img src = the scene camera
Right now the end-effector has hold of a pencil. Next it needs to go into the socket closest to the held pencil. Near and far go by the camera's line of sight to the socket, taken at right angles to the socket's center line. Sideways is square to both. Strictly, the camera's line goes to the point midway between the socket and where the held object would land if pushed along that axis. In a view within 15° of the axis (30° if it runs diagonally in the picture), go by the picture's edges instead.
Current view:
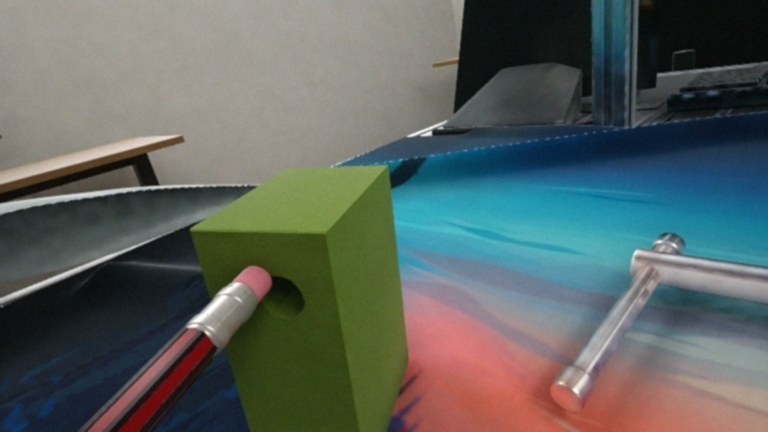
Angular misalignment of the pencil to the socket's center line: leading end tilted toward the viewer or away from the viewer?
Toward
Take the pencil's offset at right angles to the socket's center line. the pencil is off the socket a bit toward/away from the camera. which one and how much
toward, 0.9 mm
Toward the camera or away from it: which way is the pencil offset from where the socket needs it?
Toward
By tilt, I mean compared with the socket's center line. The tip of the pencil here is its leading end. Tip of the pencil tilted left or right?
Left
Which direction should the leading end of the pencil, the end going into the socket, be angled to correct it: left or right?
right
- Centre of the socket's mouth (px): (281, 298)
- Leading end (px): (259, 277)
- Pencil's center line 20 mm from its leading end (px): (204, 336)
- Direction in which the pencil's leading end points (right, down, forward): [0.26, -0.43, 0.86]
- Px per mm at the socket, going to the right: 4.3
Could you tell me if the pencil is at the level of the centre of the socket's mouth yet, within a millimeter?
Yes
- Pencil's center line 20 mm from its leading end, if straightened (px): (203, 332)
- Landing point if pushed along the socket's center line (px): (261, 275)
